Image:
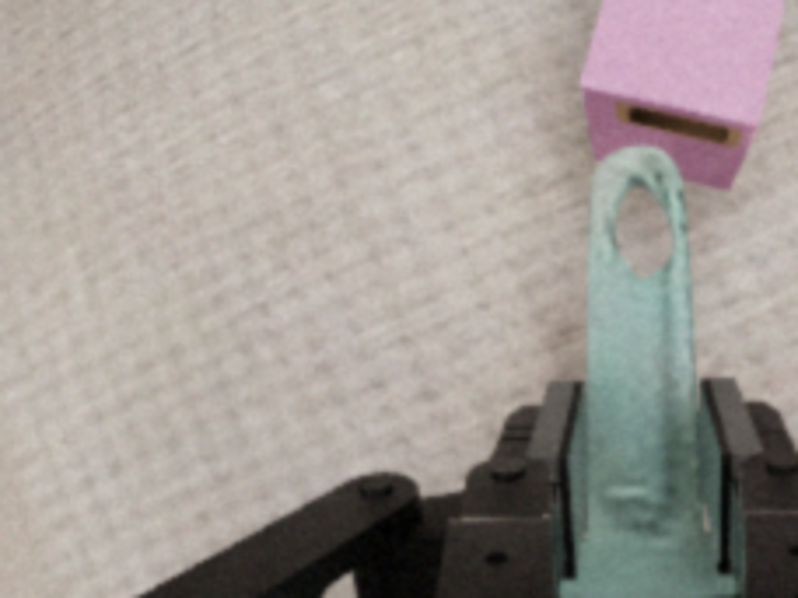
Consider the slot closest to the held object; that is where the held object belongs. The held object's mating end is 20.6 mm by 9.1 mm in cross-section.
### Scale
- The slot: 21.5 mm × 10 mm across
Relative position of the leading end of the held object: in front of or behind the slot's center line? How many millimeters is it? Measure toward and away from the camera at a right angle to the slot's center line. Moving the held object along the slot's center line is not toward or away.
Can't tell exactly from this view: somewhere between 6.0 mm in front and 5.0 mm behind. A closer look or another angle would help.

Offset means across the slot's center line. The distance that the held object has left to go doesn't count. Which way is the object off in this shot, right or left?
It's off to the left.

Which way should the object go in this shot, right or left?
It should go right.

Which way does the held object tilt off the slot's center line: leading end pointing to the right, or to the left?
left

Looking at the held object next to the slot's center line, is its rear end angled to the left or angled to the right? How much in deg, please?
right, 14.6°
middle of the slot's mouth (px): (677, 124)
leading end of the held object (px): (637, 149)
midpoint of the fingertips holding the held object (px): (643, 440)
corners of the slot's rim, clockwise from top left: (627, 105), (729, 129), (725, 143), (628, 121)
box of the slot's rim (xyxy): [627, 105, 729, 143]
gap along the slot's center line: 8.3 mm
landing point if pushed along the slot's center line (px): (646, 112)
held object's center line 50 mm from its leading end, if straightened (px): (579, 391)
